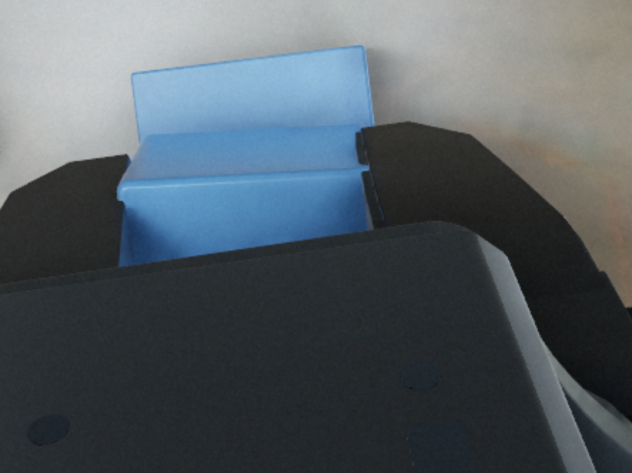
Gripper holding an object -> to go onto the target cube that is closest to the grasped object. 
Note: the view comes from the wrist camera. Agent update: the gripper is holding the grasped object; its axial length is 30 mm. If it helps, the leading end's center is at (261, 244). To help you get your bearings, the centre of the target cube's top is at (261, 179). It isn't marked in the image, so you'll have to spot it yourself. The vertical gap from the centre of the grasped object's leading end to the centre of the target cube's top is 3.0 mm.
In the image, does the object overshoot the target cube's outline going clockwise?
Yes.
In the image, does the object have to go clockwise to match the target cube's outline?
No.
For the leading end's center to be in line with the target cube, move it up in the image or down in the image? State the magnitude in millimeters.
up, 7.6 mm
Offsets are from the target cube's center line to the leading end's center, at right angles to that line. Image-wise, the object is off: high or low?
Low
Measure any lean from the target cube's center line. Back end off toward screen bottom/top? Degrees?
Toward screen bottom, 5°
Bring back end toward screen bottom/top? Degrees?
Toward screen top, 5°
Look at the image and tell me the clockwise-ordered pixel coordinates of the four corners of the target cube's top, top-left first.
(128, 71), (364, 43), (393, 286), (159, 312)
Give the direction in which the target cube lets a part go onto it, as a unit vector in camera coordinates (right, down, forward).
[0.04, -0.06, 1.00]
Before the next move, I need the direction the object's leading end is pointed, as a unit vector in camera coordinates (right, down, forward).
[-0.06, -0.15, 0.99]
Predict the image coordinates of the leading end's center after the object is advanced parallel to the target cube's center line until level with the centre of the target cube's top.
(263, 240)
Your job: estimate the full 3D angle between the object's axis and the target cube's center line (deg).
8°
